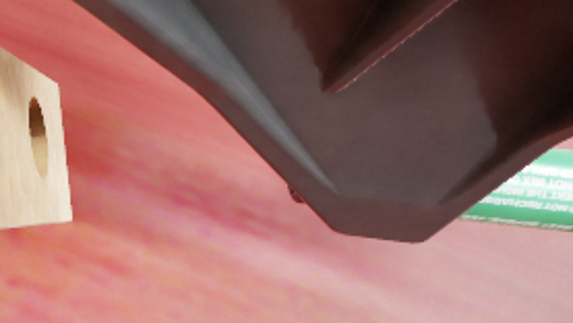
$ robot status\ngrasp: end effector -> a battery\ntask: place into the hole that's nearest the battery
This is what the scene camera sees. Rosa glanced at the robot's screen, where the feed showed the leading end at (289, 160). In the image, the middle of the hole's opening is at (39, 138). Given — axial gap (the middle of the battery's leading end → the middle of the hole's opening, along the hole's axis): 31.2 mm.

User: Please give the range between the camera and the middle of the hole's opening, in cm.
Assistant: 12.5 cm
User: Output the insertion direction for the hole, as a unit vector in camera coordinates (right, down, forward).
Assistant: [-0.97, 0.11, 0.20]
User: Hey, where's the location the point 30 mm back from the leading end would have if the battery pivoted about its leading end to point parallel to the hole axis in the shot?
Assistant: (553, 130)
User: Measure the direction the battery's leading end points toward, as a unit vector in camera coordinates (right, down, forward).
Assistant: [-0.99, -0.10, -0.08]
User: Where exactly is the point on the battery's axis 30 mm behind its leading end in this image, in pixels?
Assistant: (522, 186)
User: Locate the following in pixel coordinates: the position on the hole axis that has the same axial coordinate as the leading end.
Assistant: (283, 107)
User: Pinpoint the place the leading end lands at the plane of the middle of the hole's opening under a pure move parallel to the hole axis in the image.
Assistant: (42, 188)
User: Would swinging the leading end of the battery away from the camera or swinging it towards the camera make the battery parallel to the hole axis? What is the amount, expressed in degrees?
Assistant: Away, 15.5°
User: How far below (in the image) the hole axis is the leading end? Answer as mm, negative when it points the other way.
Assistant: 7
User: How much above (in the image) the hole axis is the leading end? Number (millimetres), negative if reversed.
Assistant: -7
